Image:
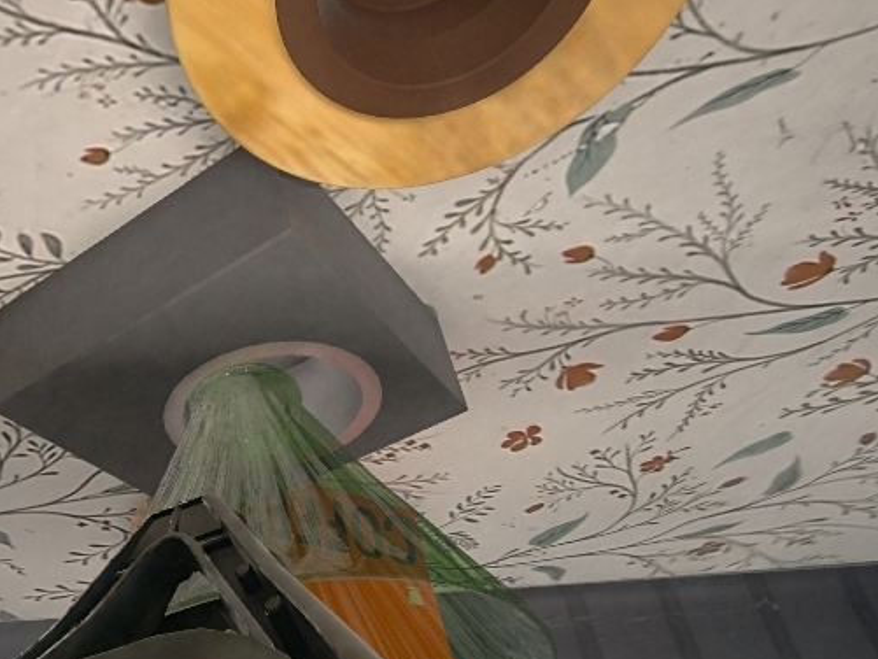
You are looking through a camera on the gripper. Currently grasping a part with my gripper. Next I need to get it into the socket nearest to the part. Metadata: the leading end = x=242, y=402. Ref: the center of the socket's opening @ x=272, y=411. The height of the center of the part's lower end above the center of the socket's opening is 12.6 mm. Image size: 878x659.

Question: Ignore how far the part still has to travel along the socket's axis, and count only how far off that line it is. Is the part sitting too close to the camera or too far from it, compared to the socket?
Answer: Too close
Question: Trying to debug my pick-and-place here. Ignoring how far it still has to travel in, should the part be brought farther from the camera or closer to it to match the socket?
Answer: Farther
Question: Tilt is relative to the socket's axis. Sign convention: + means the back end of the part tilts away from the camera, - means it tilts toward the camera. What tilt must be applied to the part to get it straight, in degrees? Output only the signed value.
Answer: +8
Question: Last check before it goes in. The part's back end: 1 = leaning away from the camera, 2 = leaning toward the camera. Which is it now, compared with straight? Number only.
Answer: 2
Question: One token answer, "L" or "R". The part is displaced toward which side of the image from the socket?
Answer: L
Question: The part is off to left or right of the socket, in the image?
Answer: Left
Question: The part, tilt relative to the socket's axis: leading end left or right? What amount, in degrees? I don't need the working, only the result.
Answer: left, 1 degree
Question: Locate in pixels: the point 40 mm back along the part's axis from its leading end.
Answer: x=265, y=533
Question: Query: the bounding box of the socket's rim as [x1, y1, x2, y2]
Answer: [183, 354, 362, 460]
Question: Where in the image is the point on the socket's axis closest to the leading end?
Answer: x=279, y=449
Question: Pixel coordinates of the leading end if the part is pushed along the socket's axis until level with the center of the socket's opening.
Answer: x=237, y=363
